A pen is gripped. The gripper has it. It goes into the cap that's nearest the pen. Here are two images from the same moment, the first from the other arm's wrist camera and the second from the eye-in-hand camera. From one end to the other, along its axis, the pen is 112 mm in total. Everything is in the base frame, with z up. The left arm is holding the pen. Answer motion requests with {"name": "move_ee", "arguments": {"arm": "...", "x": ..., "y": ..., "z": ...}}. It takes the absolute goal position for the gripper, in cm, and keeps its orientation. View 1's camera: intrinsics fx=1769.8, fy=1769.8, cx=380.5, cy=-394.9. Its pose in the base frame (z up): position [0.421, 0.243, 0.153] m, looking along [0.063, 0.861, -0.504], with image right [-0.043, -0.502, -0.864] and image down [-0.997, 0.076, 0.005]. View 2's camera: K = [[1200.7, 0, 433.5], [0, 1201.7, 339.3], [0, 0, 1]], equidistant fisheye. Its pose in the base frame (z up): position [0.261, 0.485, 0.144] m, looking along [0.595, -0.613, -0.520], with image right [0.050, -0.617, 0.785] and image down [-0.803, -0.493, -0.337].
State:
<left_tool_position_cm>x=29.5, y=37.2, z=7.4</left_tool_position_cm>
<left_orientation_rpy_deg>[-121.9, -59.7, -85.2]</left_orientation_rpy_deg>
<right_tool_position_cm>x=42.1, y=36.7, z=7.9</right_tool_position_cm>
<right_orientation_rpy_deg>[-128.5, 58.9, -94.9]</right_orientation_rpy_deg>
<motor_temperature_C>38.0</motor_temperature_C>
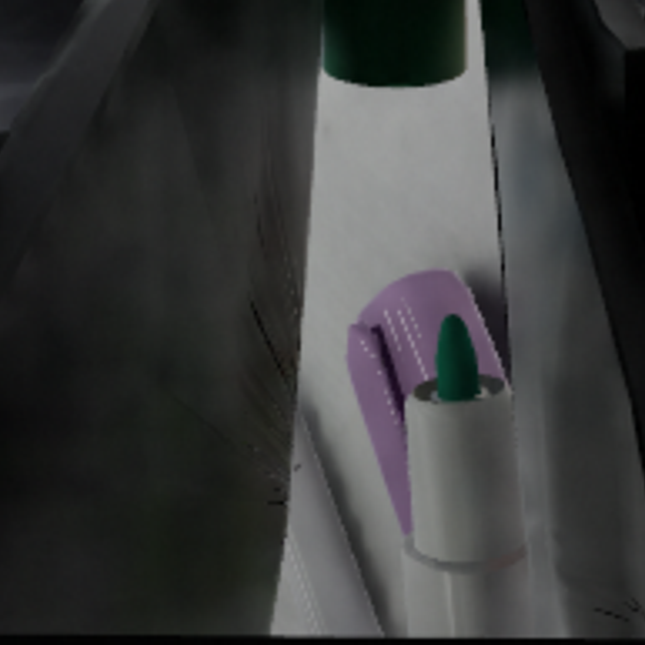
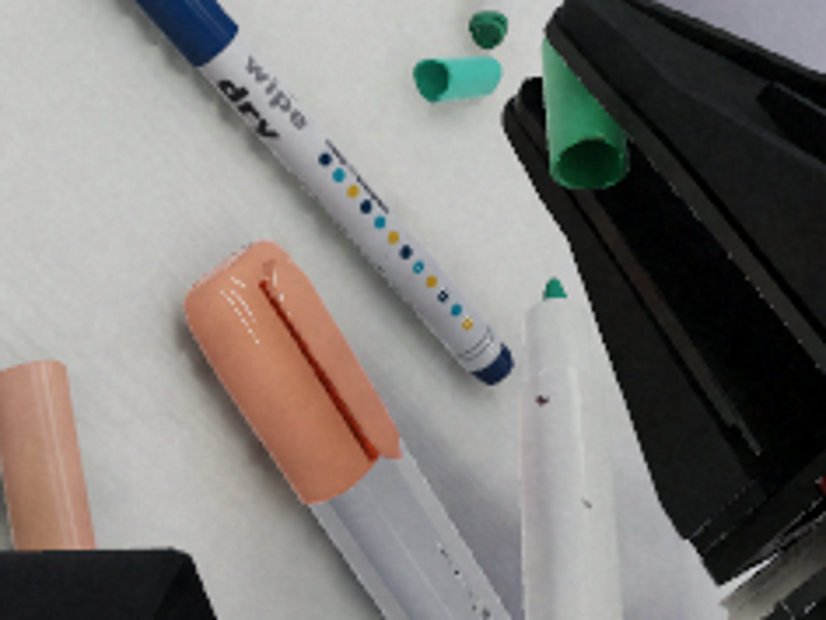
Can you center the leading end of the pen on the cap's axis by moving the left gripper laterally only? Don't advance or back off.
{"name": "move_ee", "arguments": {"arm": "left", "x": 29.5, "y": 37.0, "z": 8.1}}
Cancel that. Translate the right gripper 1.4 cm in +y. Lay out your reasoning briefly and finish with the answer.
Now at x=42.1, y=36.7, z=7.9
Move by x=0.0, y=1.4, z=0.0
x: 42.1 + 0.0 = 42.1
y: 36.7 + 1.4 = 38.1
z: 7.9 + 0.0 = 7.9
Answer: {"name": "move_ee", "arguments": {"arm": "right", "x": 42.1, "y": 38.1, "z": 7.9}}
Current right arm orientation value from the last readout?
[-128.5, 58.9, -94.9]
